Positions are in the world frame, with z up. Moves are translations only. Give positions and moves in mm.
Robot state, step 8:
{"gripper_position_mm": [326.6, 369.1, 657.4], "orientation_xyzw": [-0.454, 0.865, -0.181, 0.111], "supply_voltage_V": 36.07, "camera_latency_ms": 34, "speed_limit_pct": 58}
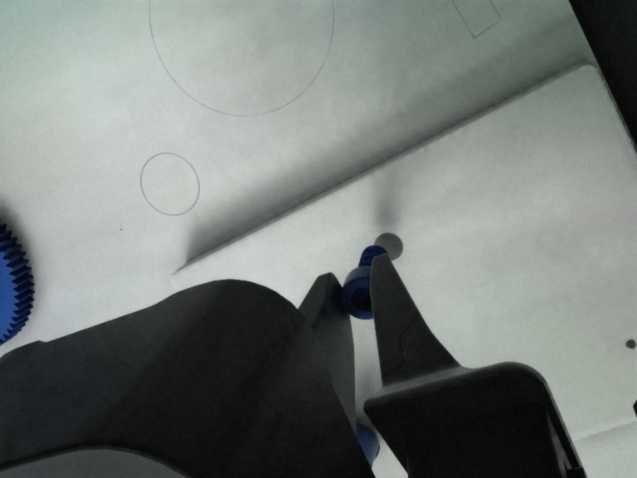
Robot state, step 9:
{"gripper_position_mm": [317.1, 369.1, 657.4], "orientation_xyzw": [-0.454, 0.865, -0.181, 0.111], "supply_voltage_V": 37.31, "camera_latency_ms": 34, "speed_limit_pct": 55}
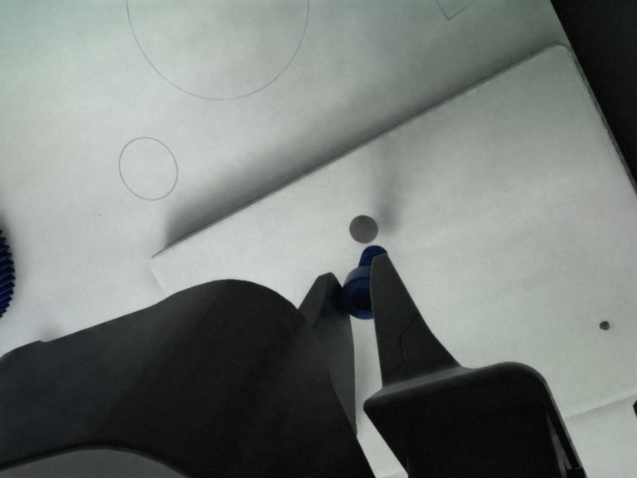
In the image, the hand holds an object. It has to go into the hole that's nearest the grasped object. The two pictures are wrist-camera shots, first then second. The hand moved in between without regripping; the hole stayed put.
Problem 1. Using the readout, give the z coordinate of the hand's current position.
657.4
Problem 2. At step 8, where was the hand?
[326.6, 369.1, 657.4]
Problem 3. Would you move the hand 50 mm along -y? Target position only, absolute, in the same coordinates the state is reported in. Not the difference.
[317.1, 319.1, 657.4]
